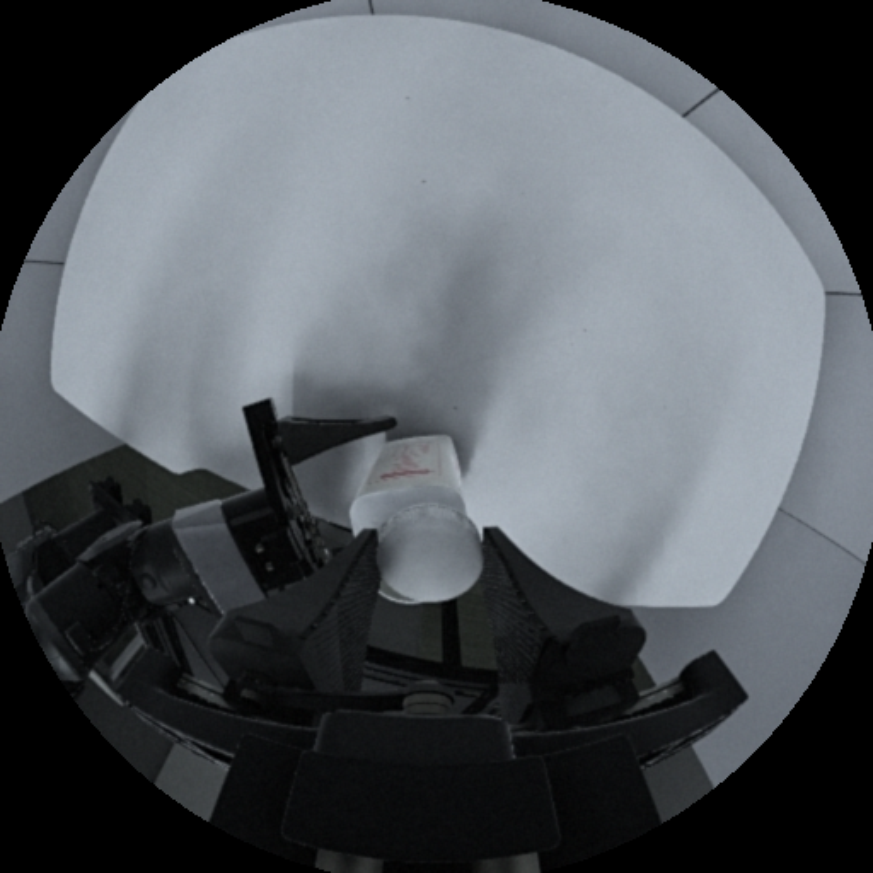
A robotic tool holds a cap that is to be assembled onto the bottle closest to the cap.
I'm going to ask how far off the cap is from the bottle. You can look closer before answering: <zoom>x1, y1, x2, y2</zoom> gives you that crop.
<zoom>340, 400, 610, 670</zoom>
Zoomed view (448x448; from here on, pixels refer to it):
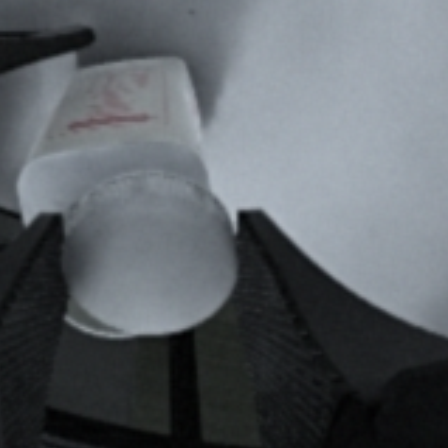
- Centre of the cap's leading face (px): (150, 244)
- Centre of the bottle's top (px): (112, 290)
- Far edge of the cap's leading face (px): (144, 307)
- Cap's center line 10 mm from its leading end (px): (150, 270)
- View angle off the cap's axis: 34 degrees
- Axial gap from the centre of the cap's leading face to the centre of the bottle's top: 2.6 mm
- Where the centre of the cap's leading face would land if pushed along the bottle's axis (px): (151, 238)
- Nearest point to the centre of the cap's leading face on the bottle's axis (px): (111, 297)
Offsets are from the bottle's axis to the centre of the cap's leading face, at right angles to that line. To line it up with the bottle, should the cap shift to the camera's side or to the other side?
the other side
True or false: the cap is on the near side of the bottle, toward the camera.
True
